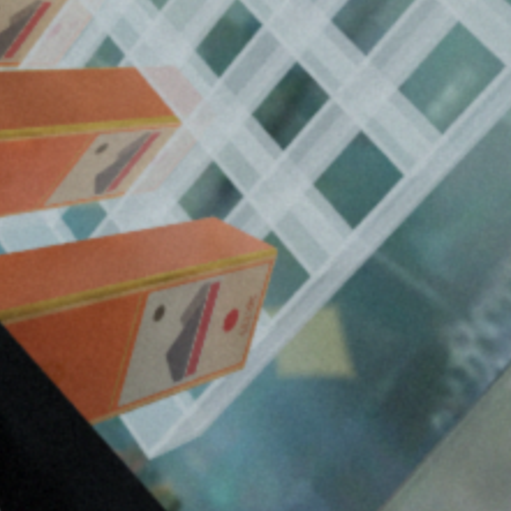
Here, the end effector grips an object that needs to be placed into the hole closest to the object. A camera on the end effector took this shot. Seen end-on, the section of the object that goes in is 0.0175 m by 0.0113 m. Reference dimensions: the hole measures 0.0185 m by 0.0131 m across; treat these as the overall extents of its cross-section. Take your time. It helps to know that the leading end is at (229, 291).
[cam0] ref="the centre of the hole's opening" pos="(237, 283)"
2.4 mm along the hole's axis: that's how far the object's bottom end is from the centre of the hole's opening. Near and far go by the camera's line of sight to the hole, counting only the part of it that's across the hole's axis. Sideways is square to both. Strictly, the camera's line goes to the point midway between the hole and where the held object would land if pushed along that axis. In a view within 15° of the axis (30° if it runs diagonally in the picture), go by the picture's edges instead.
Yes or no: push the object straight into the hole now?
No. Twist the object 25.3 deg clockwise, as seen from its back end. Shift the object 1 mm toward the top of the picture. Then push it straight in.

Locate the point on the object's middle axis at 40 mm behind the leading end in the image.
(36, 344)

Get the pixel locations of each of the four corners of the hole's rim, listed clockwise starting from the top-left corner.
(247, 201), (310, 276), (228, 365), (170, 289)

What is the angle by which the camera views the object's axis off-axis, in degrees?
33.4 deg

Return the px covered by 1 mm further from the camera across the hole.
6.2

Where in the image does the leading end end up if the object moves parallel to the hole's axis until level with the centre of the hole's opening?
(238, 288)

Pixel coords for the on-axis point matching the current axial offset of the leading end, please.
(228, 285)

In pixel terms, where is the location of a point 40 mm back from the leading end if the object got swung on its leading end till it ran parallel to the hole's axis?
(41, 350)

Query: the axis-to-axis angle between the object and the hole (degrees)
1.4 deg
